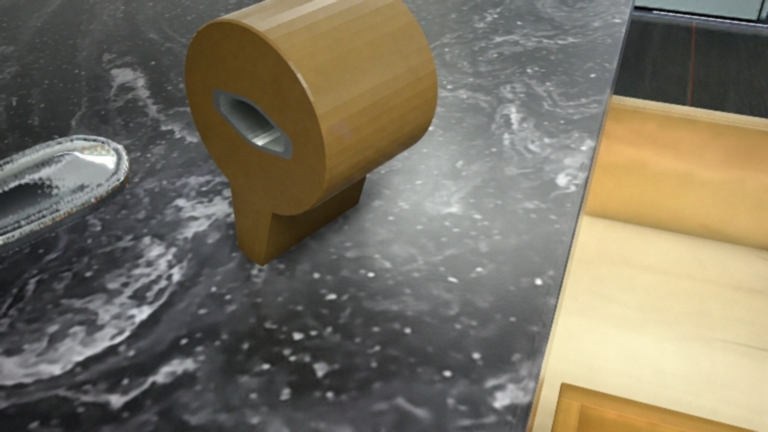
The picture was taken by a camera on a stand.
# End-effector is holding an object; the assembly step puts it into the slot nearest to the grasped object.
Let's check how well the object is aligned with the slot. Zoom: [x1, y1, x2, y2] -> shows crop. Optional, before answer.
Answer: [0, 0, 430, 430]
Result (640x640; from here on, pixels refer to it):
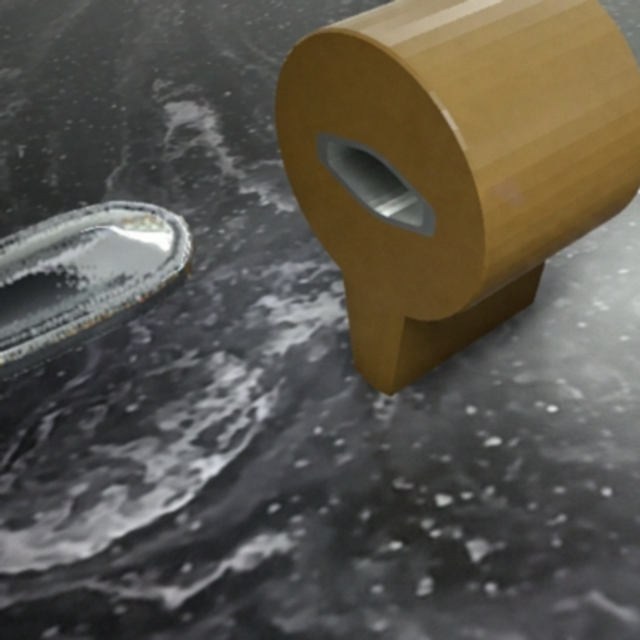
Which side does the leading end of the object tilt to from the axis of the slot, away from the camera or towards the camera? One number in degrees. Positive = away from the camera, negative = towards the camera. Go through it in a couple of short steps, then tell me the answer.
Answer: If it were straight, the object would be seen about 66° from end-on
It's seen about 67° from end-on
Its tail end leans 67 - 66 = 1° away from the camera, so its leading end points towards the camera
So: -1
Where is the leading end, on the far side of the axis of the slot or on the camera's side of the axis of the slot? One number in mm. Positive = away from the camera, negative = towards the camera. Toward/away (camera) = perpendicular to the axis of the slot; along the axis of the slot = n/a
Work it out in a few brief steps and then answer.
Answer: Leading end at (184,225), slot at (373,183)
Gap along the axis ≈ 29.2 mm
Pushed straight in, it lands at (351,147)
Its miss has a component of 3.8 px away from the camera
Scale that way ≈ 3.7 px/mm
Offset = 3.8 / 3.7 = 1.0 mm
So: +1.0
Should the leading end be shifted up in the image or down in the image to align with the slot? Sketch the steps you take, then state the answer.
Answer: Leading end at (184,225), slot at (373,183)
Gap along the axis ≈ 29.2 mm
Pushed straight in, it lands at (351,147)
Its miss has a component of 41.9 px up in the image
Scale that way ≈ 6.83 px/mm
Offset = 41.9 / 6.83 = 6.1 mm
So: down
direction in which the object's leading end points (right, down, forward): [0.67, -0.44, 0.60]
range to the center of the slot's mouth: 17.4 cm
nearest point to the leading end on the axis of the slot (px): (209,264)
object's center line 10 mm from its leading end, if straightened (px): (117,256)
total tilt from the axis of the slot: 2°
